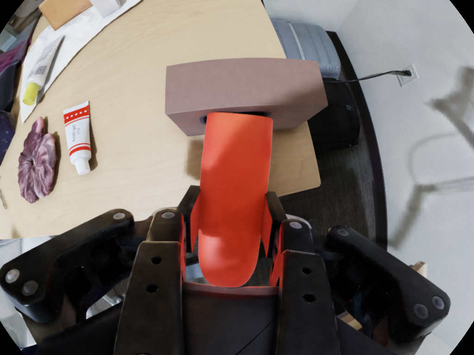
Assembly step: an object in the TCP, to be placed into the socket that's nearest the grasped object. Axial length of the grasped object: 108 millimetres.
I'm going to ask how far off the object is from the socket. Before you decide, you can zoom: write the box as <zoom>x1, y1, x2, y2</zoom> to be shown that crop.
<zoom>110, 30, 400, 320</zoom>
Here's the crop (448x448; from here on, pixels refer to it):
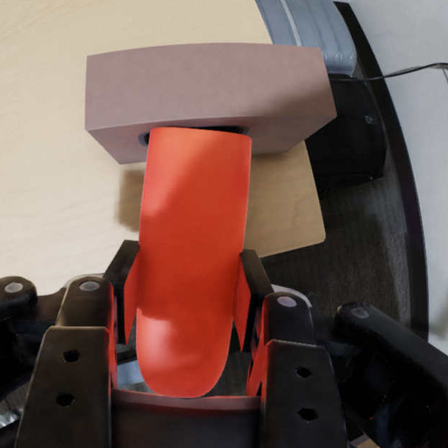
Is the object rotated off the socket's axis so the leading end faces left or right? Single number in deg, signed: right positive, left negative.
10
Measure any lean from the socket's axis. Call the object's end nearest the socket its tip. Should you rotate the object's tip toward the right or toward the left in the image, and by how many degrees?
Toward the left, 10°
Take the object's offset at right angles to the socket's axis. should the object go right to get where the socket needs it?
no
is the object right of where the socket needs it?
yes
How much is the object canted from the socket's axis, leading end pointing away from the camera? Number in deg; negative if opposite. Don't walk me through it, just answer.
3
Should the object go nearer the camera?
No
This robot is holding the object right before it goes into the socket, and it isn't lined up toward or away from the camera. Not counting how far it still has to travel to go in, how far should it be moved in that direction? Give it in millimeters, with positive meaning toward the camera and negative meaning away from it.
-8.4 mm
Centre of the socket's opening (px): (193, 136)
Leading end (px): (200, 137)
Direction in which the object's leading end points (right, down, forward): [0.09, -1.00, 0.05]
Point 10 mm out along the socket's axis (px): (195, 158)
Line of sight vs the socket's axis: 72 degrees
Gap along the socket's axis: 3.5 mm
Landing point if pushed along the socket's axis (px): (199, 129)
